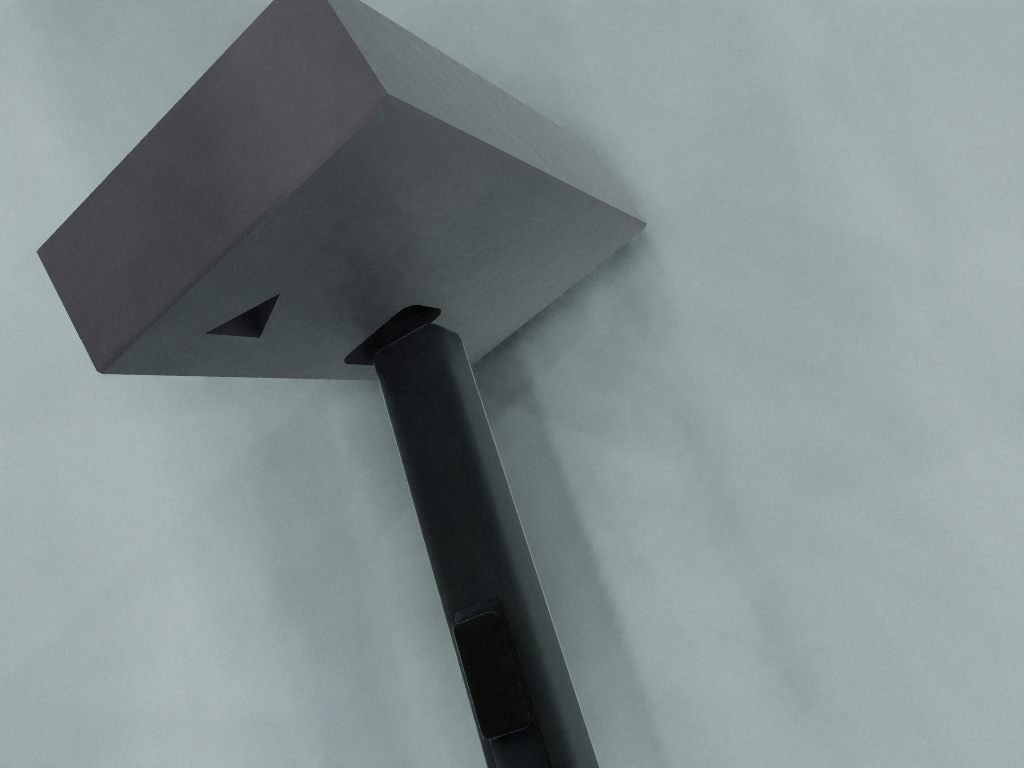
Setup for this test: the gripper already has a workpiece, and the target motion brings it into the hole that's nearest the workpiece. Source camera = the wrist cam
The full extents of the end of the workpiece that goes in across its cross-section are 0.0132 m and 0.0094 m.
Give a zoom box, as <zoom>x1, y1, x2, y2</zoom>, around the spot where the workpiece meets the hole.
<zoom>230, 200, 720, 690</zoom>
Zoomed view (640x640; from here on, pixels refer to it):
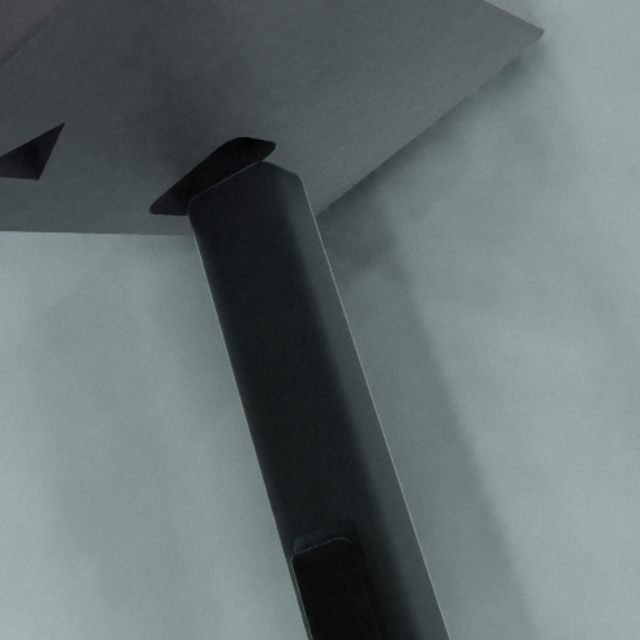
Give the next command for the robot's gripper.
Swing the workpiece's back end 13° to the right and 6° away from the viewer, pivoting on its leading end. Shift the workpiece 2.6 mm to the left and 3.0 mm away from the viewer. Then push it straight in.
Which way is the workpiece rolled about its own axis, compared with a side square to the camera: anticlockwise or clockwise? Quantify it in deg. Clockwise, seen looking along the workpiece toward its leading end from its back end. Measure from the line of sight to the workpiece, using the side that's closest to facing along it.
30° anticlockwise
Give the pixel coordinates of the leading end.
(240, 183)
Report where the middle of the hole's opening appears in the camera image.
(213, 177)
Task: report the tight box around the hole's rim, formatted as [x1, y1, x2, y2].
[140, 135, 283, 216]
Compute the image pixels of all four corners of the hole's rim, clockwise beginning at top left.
(140, 213), (233, 135), (283, 143), (194, 216)
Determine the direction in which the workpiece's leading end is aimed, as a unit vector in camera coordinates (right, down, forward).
[-0.30, -0.88, 0.36]
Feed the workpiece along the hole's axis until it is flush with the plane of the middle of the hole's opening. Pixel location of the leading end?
(226, 159)
